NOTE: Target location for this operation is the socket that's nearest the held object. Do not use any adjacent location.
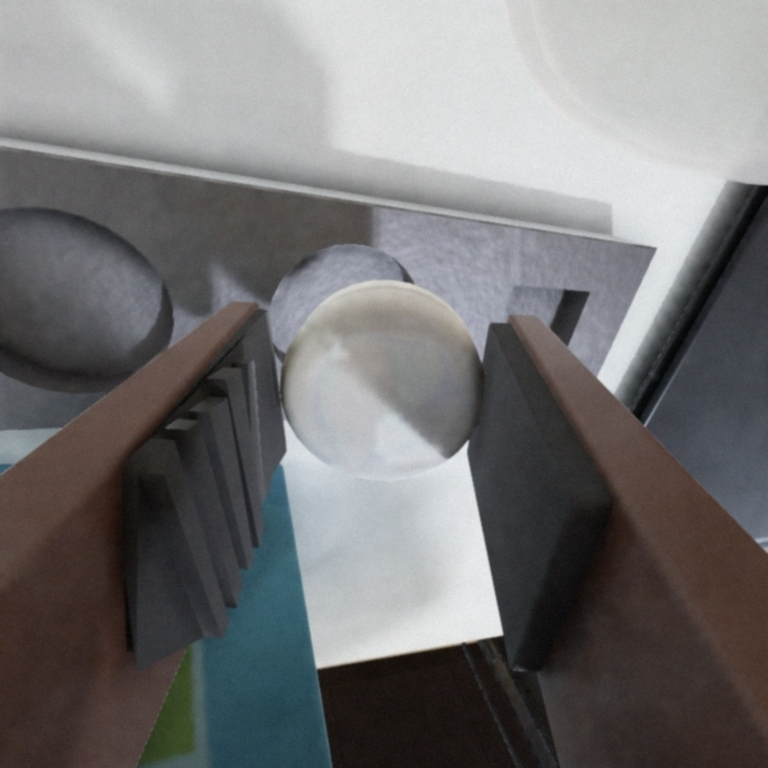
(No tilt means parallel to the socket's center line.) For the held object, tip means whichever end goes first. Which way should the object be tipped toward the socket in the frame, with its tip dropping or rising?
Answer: rising
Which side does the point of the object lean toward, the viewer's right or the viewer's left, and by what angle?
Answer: The viewer's right, 20°
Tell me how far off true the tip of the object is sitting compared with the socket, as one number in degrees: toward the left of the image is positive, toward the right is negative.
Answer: -20°
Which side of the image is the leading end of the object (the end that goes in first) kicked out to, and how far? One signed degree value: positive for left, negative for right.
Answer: -20°
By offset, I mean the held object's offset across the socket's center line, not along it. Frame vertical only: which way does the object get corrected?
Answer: Toward the bottom
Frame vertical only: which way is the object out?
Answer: Toward the top
